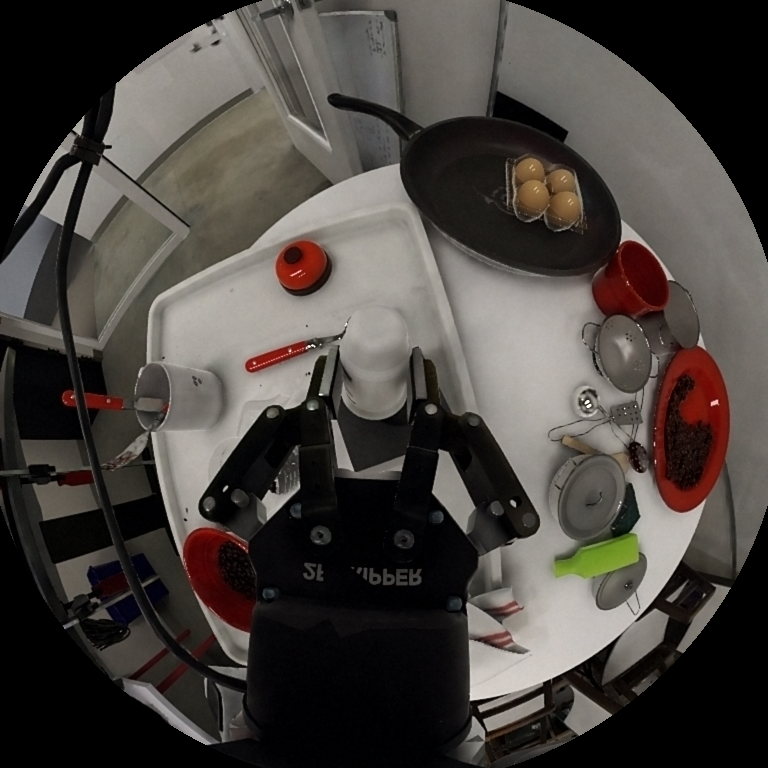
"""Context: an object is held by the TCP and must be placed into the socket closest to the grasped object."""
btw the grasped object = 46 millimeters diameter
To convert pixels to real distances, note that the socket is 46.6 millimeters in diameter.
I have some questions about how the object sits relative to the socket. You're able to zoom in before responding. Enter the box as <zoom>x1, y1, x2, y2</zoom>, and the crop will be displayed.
<zoom>300, 280, 480, 460</zoom>
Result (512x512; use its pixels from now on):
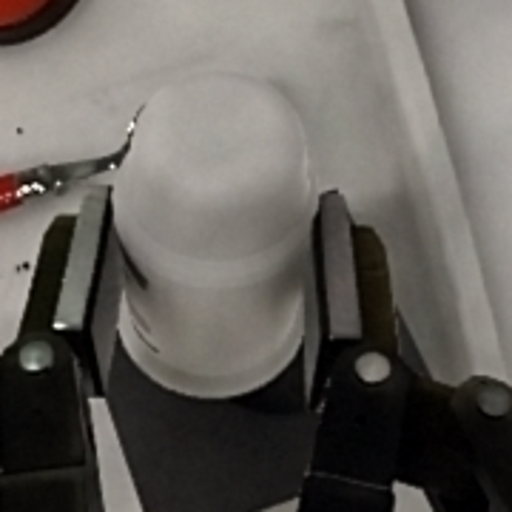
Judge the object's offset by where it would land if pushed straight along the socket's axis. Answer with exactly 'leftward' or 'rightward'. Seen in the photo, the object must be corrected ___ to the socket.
rightward
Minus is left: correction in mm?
17.7 mm
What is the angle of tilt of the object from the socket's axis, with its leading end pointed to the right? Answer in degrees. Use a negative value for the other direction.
-0.4
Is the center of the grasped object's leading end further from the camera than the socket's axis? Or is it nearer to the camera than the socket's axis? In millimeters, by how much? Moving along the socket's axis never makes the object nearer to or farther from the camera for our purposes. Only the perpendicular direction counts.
Nearer, 7.1 mm
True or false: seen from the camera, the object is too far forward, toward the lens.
True
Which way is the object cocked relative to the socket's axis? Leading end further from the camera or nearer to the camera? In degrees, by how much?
Nearer, 0.5 deg
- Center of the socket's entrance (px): (277, 334)
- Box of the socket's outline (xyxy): [193, 261, 360, 414]
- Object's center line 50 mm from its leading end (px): (216, 189)
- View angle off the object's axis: 26.1 deg
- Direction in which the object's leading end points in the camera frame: [-0.05, 0.45, 0.89]
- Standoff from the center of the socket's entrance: 27.3 mm
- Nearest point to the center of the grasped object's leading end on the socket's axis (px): (287, 290)
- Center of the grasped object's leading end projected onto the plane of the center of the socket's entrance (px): (211, 351)
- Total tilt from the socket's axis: 0.6 deg
